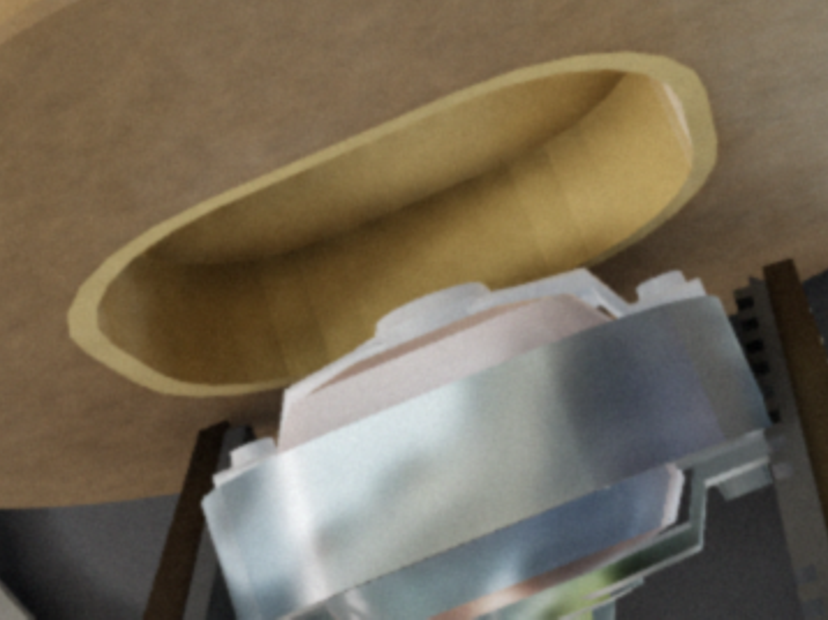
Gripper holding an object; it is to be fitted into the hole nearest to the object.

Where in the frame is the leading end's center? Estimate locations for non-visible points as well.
x=429, y=304

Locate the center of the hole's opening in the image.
x=408, y=244

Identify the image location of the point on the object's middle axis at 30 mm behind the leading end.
x=529, y=566

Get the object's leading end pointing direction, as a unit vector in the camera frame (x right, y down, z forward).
[-0.34, -0.87, 0.36]

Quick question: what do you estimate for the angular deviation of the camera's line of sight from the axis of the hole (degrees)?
69 degrees

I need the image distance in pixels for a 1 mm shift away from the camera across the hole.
3.5

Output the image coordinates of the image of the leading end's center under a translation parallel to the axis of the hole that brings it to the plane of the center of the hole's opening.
x=425, y=291

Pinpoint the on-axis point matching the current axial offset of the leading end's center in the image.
x=412, y=258

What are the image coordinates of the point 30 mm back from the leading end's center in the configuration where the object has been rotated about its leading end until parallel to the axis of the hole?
x=522, y=563

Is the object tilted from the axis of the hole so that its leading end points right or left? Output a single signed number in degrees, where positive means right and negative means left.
-1

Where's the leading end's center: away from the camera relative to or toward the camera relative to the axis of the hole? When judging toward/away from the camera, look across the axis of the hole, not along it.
Away

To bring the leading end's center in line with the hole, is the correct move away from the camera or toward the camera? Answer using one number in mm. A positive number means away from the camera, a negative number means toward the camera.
-16

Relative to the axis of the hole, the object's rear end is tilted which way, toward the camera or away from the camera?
Away

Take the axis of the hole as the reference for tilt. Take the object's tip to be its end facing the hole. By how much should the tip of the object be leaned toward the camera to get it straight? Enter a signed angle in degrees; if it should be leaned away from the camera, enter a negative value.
-10°
